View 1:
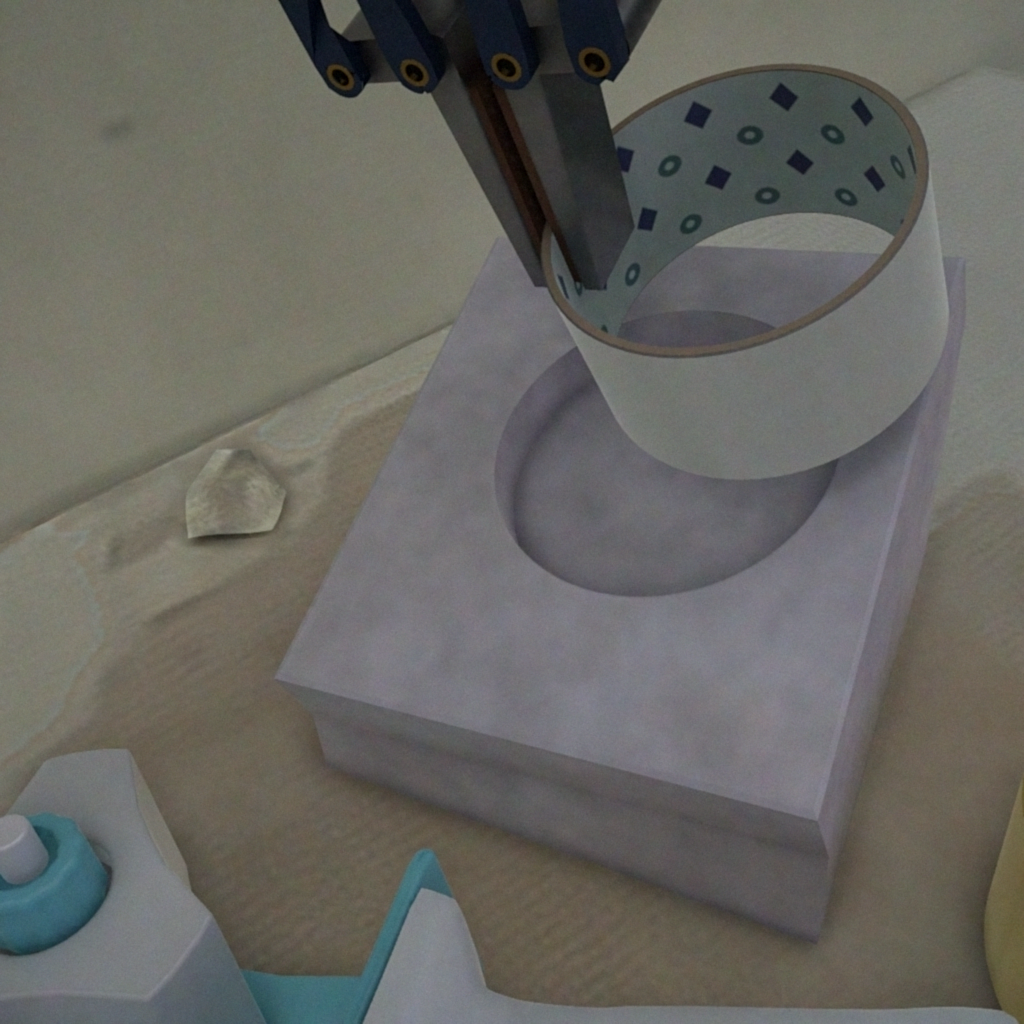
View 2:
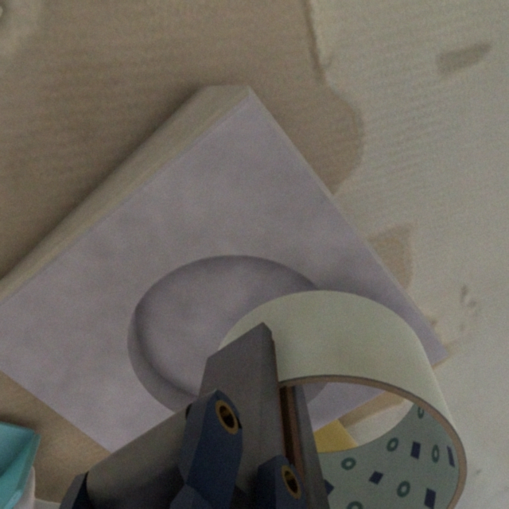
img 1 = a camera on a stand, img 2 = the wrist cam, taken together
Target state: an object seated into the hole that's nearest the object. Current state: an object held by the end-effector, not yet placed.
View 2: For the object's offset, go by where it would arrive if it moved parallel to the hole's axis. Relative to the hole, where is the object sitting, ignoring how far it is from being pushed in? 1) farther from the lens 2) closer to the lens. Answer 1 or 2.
1

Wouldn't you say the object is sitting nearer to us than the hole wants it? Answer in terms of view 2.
No

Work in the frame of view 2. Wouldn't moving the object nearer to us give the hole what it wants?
Yes

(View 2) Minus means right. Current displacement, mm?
-32 mm

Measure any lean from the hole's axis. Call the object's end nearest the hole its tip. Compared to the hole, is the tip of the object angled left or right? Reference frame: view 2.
Right.

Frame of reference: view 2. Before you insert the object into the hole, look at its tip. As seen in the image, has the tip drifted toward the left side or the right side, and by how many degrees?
The right side, 4 degrees
